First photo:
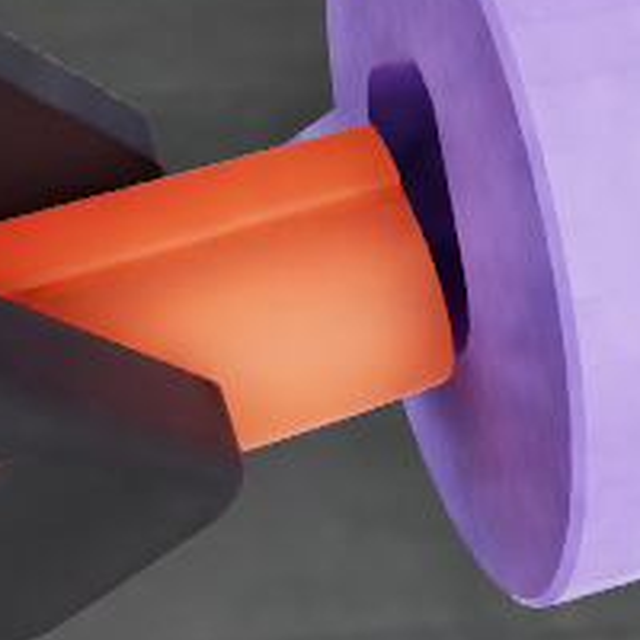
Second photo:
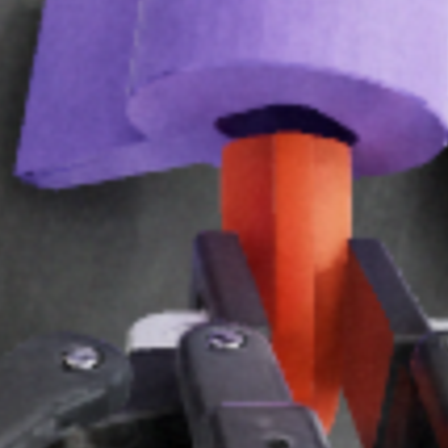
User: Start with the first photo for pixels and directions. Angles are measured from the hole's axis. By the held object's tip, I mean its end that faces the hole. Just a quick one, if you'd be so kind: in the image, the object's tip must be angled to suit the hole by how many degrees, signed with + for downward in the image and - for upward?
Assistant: +4°
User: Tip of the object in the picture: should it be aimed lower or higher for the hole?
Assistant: lower
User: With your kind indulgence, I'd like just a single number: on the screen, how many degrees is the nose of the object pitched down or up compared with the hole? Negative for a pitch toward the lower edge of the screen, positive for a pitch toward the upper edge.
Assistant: +4°
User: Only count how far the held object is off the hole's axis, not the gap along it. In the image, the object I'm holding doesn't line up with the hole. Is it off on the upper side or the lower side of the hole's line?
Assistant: lower
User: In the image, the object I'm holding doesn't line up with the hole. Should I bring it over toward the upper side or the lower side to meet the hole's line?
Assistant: upper
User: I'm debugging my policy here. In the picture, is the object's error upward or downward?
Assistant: Downward
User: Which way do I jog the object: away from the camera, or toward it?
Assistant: toward
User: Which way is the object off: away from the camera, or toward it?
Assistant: away
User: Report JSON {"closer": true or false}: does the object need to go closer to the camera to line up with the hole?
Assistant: {"closer": true}
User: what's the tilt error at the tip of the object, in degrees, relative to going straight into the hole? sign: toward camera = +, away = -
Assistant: -4°
